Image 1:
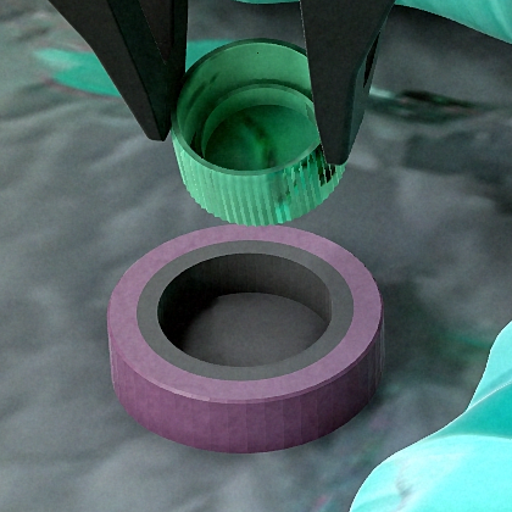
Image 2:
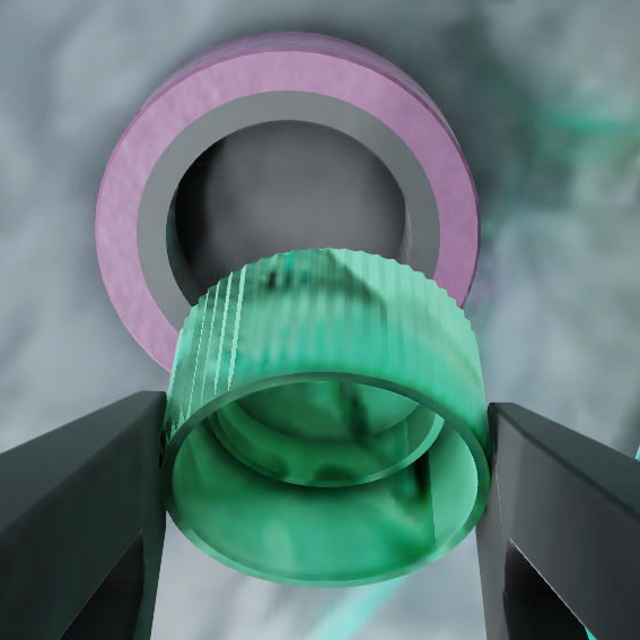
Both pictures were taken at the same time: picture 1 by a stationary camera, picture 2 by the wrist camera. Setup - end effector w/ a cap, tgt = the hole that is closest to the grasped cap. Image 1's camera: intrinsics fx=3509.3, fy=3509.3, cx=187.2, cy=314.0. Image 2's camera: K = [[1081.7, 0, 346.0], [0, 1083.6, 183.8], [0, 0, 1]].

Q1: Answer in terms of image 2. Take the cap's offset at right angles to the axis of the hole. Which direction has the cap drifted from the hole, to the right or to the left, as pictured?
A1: It has drifted to the right.

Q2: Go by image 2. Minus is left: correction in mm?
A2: -5.0 mm

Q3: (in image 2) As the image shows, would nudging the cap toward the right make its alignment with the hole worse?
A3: Yes

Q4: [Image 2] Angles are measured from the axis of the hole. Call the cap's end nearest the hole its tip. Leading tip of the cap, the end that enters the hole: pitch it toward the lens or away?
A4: Away

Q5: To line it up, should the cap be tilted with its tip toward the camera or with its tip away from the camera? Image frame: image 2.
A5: Tilt it 18.8° with its tip away from the camera.
